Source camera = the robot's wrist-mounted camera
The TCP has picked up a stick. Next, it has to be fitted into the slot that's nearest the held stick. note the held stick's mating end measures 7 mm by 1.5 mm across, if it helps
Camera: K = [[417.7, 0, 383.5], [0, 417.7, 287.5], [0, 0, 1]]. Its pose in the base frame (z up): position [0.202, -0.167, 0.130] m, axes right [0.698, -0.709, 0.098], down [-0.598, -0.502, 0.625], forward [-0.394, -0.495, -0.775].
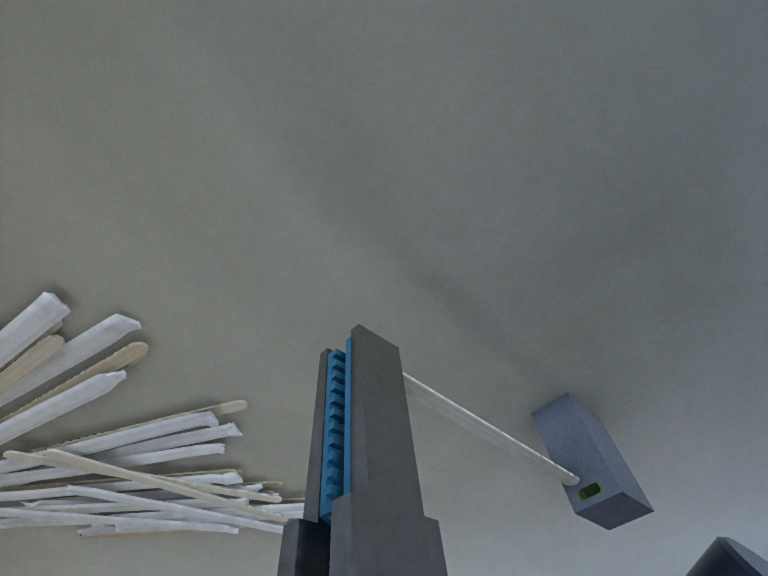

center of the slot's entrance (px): (589, 491)
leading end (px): (574, 482)
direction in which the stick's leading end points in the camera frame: [0.71, 0.51, 0.48]
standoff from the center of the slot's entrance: 4.6 mm
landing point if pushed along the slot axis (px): (579, 485)
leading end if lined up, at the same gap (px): (584, 488)

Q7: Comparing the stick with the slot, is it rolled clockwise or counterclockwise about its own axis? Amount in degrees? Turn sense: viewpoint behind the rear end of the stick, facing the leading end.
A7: 4° clockwise

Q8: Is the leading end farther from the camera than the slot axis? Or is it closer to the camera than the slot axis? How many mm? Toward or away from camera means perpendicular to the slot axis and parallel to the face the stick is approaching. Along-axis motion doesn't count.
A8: 5.0 mm farther

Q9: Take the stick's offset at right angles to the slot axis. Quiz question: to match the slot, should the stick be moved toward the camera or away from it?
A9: Toward it

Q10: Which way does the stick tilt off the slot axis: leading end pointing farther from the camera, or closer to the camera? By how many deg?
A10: 1° closer

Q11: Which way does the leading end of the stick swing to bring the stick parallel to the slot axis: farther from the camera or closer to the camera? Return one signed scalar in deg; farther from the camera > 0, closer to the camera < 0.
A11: 1

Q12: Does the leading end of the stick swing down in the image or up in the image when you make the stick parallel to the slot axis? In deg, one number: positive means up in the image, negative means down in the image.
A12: 1

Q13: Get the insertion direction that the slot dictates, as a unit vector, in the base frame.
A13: [0.00, -1.00, 0.00]

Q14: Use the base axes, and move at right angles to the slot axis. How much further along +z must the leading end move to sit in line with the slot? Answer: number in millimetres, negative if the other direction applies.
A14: 3.9

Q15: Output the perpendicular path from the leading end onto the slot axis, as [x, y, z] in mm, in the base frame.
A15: [3.1, 0.0, 3.9]
